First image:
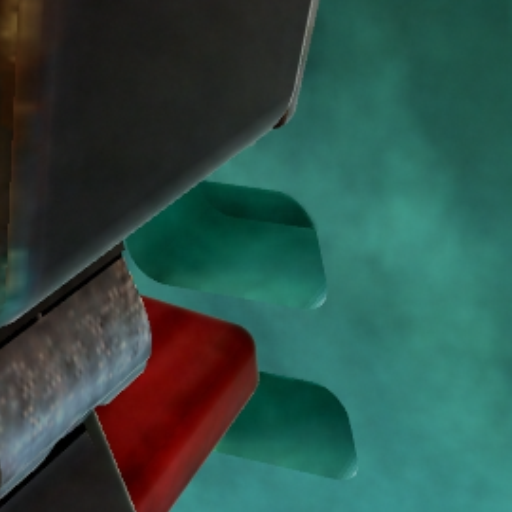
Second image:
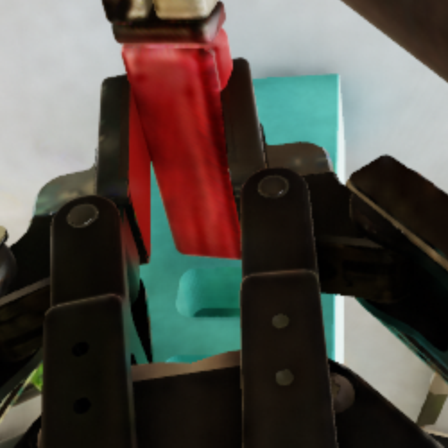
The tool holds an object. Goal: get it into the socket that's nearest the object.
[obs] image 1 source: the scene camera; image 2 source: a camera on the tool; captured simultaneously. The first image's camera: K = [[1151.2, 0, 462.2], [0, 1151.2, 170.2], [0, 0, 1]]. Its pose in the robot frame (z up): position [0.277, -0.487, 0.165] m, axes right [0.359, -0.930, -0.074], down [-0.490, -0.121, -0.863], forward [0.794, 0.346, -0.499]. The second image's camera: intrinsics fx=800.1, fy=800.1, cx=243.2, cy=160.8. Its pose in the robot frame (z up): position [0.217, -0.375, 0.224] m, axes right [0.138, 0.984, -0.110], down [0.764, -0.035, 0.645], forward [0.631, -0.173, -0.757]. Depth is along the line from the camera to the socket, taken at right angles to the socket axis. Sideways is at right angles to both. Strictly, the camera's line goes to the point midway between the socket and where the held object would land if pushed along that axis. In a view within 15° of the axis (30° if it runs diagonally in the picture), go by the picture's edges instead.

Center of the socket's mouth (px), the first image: (217, 239)
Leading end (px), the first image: (180, 326)
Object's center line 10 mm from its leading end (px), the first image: (131, 388)
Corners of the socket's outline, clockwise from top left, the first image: (104, 166), (310, 194), (331, 313), (135, 279)
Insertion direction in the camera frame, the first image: [0.36, -0.49, 0.79]
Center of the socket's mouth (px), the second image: (230, 291)
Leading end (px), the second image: (219, 249)
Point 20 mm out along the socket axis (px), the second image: (218, 235)
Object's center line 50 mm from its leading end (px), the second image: (178, 75)
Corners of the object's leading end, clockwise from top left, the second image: (187, 233), (264, 239), (254, 265), (175, 258)
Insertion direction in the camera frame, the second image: [0.14, 0.76, 0.63]
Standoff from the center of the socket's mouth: 11.5 mm
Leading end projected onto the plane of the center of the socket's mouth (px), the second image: (226, 280)
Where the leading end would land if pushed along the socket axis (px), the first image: (234, 268)
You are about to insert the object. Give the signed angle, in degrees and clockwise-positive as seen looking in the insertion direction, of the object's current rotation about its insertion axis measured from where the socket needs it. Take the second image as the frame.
+10°
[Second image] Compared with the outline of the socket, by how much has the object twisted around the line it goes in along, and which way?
Clockwise, 10°.
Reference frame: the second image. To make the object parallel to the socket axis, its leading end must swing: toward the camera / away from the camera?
Away
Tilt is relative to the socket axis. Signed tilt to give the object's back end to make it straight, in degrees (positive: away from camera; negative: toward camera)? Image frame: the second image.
-4°
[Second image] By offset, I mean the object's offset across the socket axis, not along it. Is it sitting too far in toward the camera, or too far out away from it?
Too far out away from it
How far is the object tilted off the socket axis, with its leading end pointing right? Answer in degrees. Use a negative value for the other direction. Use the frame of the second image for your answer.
1
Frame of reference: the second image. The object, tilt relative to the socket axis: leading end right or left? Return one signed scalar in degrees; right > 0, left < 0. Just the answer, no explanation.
1
